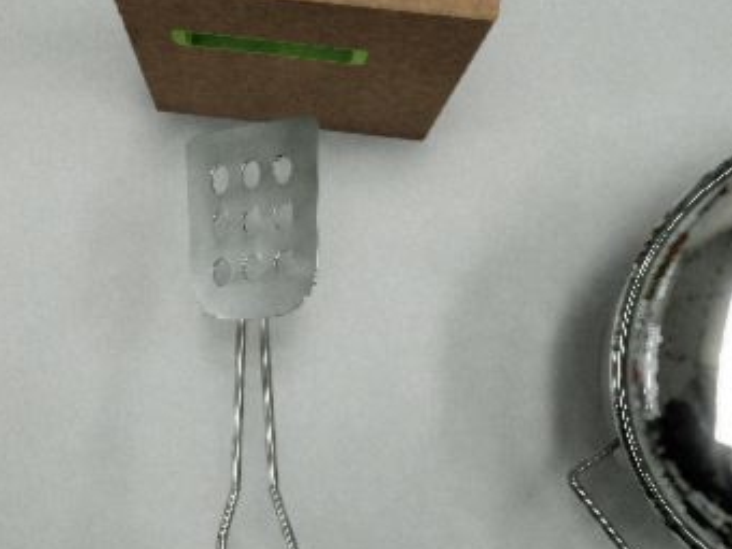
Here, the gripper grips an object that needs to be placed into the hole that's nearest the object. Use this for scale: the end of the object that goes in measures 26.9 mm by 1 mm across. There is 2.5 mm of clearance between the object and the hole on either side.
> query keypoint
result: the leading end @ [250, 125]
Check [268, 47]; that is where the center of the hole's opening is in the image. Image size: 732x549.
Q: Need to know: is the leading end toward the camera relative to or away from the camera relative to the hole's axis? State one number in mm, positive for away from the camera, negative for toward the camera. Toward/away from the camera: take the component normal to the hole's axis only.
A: 0.0
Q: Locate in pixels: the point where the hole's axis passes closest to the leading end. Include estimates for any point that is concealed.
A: [258, 126]
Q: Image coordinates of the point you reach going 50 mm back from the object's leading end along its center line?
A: [253, 387]
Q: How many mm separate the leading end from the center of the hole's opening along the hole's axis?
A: 15.0 mm
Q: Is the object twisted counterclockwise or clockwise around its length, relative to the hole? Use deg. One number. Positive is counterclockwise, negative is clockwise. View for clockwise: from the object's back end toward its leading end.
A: 21
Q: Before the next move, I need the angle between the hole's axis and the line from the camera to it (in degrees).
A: 69°
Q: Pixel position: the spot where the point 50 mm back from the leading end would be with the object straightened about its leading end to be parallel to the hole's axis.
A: [216, 387]
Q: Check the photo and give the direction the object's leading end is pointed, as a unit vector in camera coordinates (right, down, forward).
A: [-0.01, -1.00, 0.09]
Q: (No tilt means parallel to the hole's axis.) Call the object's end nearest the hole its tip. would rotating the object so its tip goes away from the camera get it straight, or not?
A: no
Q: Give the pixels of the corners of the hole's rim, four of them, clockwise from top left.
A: [183, 31], [354, 50], [351, 62], [186, 44]
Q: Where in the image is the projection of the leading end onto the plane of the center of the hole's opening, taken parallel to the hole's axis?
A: [260, 46]
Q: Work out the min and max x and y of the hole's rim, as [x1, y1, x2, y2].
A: [183, 31, 354, 62]
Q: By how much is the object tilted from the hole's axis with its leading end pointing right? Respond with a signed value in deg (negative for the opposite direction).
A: -8
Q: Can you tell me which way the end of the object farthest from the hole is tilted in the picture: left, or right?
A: Right
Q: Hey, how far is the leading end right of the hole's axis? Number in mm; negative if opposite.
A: -1.6
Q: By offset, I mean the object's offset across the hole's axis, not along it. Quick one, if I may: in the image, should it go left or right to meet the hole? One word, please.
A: right
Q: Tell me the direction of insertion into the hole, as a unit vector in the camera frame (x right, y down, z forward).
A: [0.13, -0.99, -0.01]
